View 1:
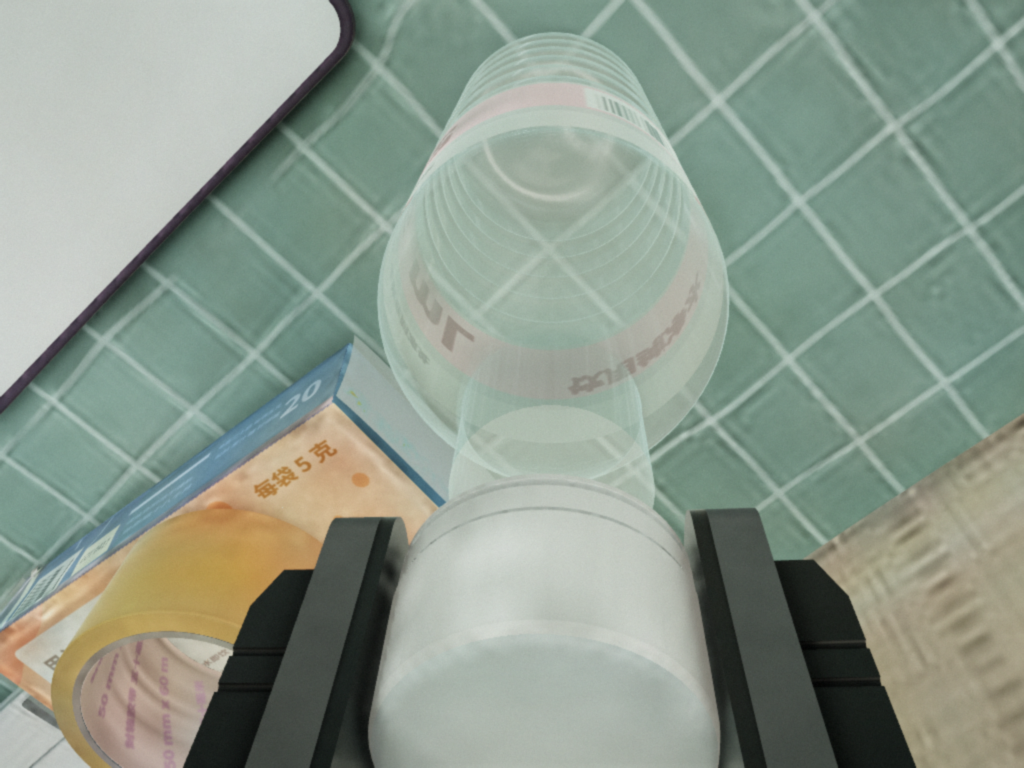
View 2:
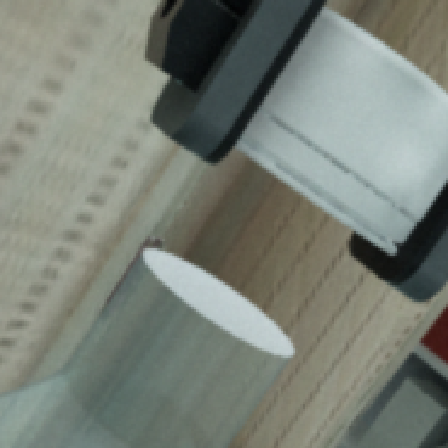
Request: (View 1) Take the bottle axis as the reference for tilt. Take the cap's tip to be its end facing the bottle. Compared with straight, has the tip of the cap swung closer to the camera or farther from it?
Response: closer

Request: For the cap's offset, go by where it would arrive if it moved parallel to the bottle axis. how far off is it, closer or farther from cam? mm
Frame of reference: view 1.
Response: closer, 2 mm

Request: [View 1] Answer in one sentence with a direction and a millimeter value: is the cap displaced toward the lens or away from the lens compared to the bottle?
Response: It is displaced 2 mm toward the lens.

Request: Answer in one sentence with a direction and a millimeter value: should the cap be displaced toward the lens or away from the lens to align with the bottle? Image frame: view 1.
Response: It should be displaced 2 mm away from the lens.
